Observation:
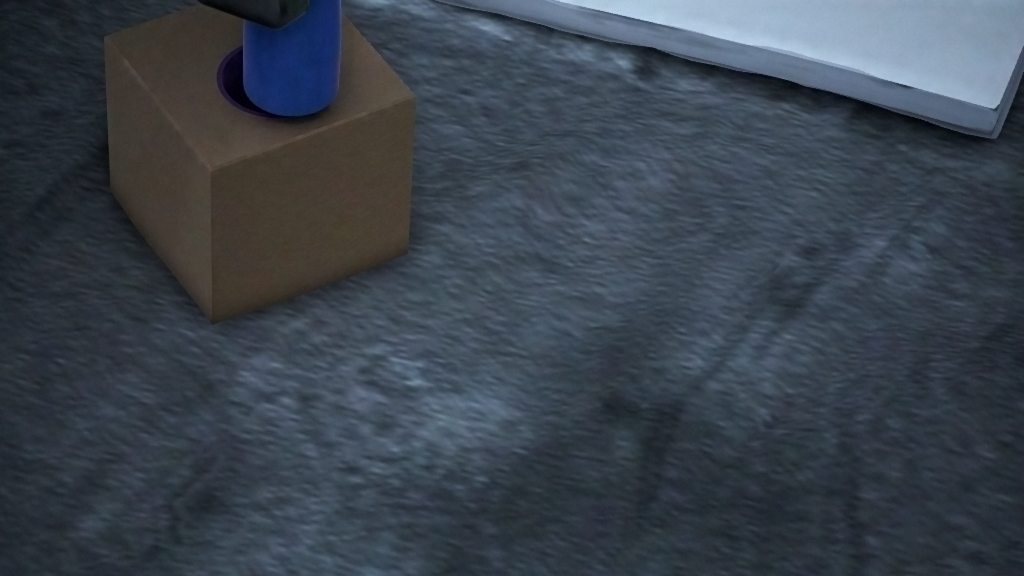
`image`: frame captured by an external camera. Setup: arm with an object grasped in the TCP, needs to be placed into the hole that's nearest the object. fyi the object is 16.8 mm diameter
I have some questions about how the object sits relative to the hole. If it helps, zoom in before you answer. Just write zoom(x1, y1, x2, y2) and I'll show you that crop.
zoom(160, 10, 410, 260)
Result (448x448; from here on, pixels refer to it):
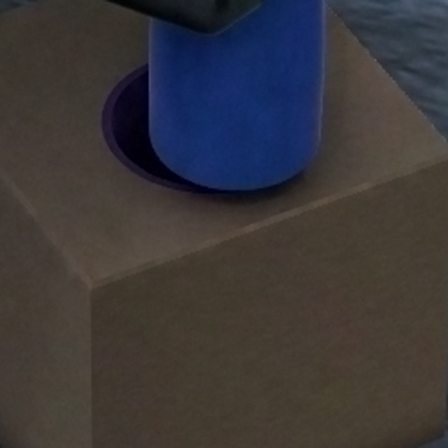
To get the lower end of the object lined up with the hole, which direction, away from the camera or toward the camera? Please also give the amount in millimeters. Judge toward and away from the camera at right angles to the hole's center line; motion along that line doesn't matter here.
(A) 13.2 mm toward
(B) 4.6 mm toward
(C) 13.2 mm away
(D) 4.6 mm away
D
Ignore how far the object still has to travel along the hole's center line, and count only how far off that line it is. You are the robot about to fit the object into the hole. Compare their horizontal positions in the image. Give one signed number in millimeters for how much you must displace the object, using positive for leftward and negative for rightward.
+2.4 mm
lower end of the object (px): (235, 133)
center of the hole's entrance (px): (210, 121)
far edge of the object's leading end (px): (235, 76)
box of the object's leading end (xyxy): [149, 77, 320, 191]
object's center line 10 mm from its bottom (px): (236, 55)
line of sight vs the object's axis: 48.1°
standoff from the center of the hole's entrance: 2.5 mm
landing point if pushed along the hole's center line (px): (234, 152)
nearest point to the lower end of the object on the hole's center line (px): (210, 102)
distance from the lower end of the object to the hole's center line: 5.2 mm
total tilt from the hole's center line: 0.8°
